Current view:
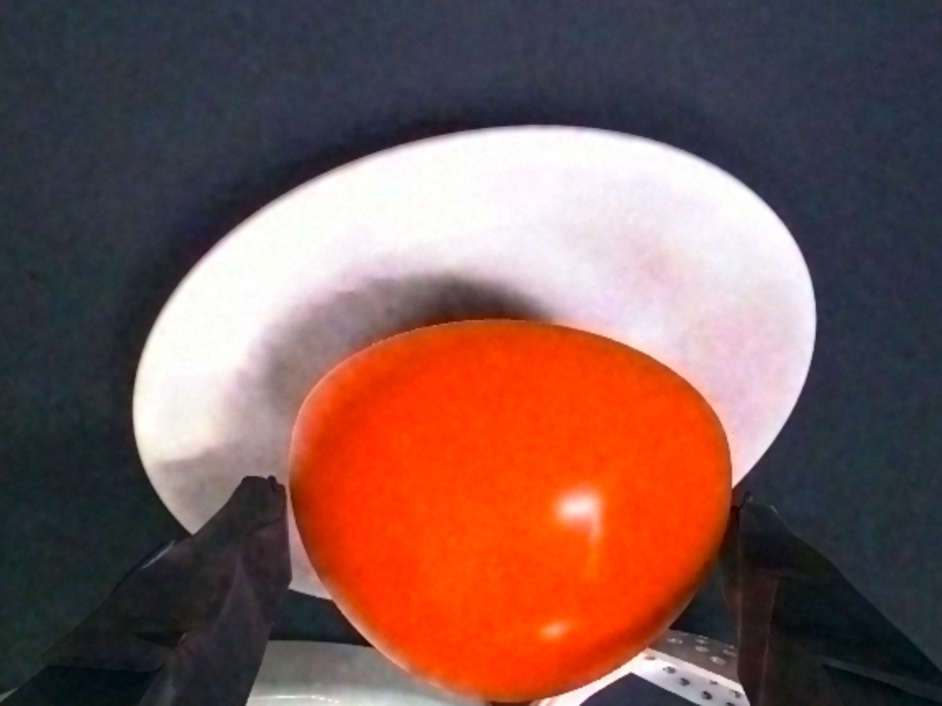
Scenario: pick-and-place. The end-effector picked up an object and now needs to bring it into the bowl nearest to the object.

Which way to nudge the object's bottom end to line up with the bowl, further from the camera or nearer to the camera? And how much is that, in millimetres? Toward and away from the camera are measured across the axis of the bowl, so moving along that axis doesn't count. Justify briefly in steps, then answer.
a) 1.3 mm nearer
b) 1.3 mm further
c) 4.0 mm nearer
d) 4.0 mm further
Leading end at [508, 469], bowl at [494, 424]
Gap along the axis ≈ 11.1 mm
Pushed straight in, it lands at [493, 406]
Its miss has a component of 17.6 px nearer to the camera
Scale that way ≈ 4.36 px/mm
Offset = 17.6 / 4.36 = 4.0 mm
Answer: d
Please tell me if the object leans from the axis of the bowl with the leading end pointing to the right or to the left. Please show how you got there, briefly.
Leading end at [508, 469]
20 mm back along its center line: [501, 614]
If it were straight, that would be at [541, 610]
The difference has a component of 40.3 px to the left
At about 8.62 px/mm, that's 40.3 / 8.62 = 4.7 mm
Its tail end leans asin(4.7 / 20) = 14° that way, so its leading end points to the right
Answer: right
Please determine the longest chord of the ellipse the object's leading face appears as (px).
436 px
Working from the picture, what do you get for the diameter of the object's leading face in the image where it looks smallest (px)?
260 px
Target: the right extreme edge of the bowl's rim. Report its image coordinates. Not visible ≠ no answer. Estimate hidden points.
[790, 353]
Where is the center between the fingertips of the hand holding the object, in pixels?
[507, 501]
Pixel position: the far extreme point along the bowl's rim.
[530, 576]
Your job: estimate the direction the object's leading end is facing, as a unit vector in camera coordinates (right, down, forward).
[0.06, -0.65, 0.75]
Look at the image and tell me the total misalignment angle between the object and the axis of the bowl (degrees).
14°
